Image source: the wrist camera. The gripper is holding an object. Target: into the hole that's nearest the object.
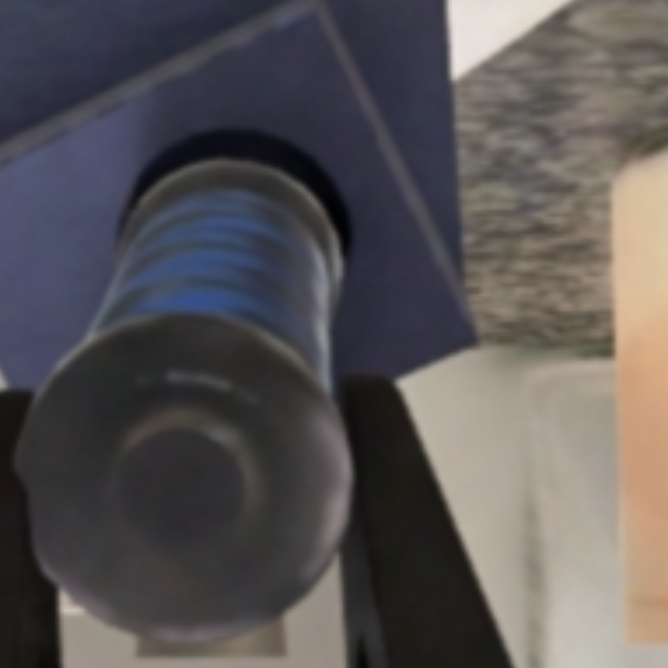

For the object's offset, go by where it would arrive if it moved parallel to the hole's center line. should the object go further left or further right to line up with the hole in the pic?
further left
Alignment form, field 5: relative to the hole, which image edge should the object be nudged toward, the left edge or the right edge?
Left edge
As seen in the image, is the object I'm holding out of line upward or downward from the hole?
upward
